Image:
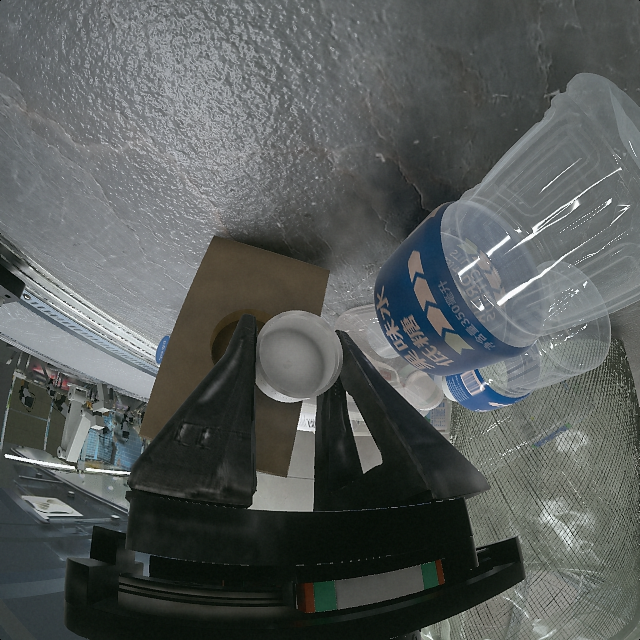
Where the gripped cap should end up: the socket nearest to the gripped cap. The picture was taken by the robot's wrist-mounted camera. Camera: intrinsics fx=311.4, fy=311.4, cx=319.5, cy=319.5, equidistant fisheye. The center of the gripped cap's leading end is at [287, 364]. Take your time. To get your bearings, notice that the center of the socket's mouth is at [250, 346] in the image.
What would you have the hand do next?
Swing the gripped cap's rear end 3° to the left, pivoting on its leading end. Shift the gripped cap 17.2 mm to the left and 5.6 mm further from the camera. Then slide it straight in.
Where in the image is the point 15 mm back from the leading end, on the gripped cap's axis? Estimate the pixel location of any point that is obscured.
[296, 356]
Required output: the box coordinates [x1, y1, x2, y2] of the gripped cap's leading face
[250, 329, 323, 402]
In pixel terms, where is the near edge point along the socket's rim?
[234, 383]
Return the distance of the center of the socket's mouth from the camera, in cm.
13.8 cm
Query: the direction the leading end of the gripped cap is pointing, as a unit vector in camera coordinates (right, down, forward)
[-0.31, 0.33, 0.89]
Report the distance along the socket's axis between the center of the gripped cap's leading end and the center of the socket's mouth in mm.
14.4 mm
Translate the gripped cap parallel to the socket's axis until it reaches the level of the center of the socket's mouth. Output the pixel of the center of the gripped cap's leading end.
[281, 373]
